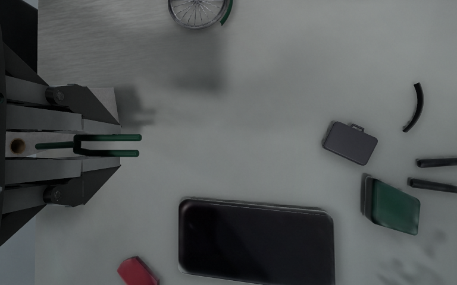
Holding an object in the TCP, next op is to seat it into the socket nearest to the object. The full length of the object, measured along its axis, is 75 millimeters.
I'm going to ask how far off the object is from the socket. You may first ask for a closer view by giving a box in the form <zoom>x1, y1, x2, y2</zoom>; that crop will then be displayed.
<zoom>0, 80, 100, 180</zoom>
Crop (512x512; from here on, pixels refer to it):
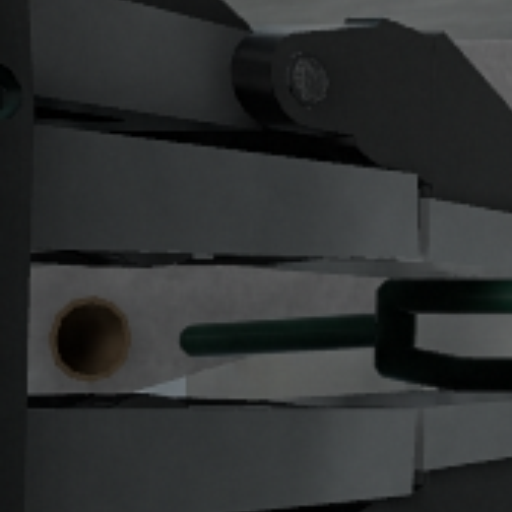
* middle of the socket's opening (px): (91, 339)
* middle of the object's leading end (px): (190, 340)
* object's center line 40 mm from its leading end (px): (462, 338)
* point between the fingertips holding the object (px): (507, 336)
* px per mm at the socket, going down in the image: 7.6
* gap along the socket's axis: 13 mm
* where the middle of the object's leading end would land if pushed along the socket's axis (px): (103, 341)

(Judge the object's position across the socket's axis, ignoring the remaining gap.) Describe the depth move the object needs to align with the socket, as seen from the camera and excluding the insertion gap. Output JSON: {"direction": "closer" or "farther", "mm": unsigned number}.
{"direction": "closer", "mm": 2}

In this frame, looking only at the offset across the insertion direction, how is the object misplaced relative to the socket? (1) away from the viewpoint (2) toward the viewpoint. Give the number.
1

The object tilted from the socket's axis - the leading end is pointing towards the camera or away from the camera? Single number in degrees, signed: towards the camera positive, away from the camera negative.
-1.1

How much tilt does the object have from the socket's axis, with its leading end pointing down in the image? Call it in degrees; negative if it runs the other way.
-0.2

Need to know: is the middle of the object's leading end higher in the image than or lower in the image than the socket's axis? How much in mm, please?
0 mm
